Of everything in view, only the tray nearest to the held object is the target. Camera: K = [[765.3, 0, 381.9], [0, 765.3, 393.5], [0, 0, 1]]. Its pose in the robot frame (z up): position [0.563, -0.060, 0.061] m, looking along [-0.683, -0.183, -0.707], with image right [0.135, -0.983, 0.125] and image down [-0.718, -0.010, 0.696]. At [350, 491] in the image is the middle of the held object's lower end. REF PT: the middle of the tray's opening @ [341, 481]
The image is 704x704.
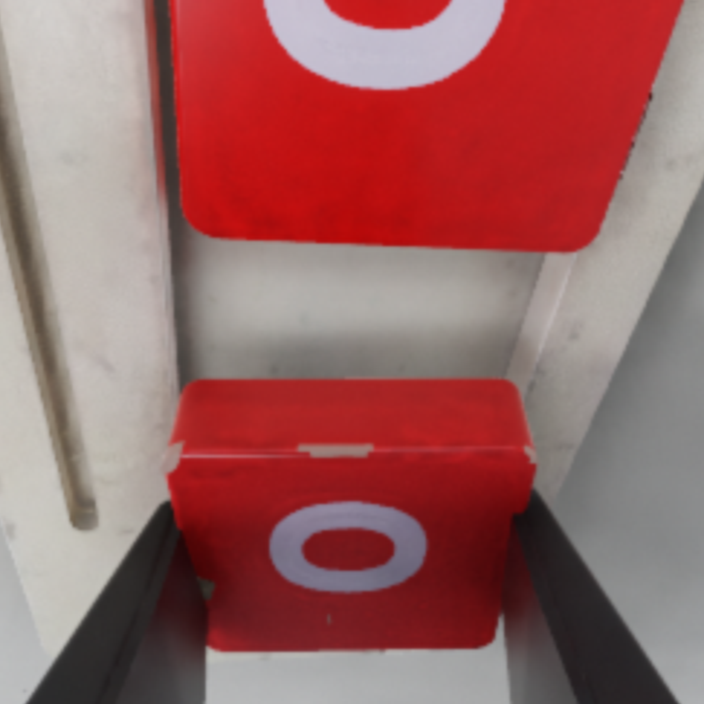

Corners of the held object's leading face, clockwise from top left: [174, 375], [524, 376], [482, 578], [215, 581]
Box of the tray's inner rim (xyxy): [155, 181, 593, 647]
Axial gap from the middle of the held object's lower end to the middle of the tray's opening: 3 mm
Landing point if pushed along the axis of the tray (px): [348, 470]
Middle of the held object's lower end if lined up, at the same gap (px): [344, 502]
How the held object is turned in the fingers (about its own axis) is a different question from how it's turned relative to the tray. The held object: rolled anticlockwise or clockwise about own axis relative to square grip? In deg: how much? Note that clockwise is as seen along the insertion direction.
Clockwise, 3.4 degrees
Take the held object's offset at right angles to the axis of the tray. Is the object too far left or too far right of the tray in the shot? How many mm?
Right, 1 mm
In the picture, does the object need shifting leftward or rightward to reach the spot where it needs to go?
It needs shifting leftward.
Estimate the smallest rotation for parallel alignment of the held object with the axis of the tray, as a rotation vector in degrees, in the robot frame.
[5, -2, 0]
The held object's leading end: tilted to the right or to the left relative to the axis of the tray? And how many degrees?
Right, 5.0 degrees
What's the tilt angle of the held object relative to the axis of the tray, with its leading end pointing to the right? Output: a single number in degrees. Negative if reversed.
+5.0
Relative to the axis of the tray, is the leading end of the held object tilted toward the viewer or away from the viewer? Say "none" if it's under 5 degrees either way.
none
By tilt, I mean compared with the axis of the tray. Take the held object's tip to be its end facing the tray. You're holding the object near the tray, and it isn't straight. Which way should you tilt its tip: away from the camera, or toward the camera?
toward
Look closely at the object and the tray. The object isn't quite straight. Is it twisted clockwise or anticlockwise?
anticlockwise
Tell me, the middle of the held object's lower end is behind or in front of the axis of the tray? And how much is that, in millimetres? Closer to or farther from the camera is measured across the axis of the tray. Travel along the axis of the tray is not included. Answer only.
In front, 2 mm
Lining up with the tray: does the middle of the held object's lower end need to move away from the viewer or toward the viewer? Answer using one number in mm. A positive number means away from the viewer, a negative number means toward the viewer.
+2
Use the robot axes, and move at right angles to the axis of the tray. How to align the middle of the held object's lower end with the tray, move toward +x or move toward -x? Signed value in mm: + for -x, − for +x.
+2
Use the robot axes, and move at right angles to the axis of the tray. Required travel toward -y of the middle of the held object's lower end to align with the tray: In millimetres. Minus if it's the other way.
0
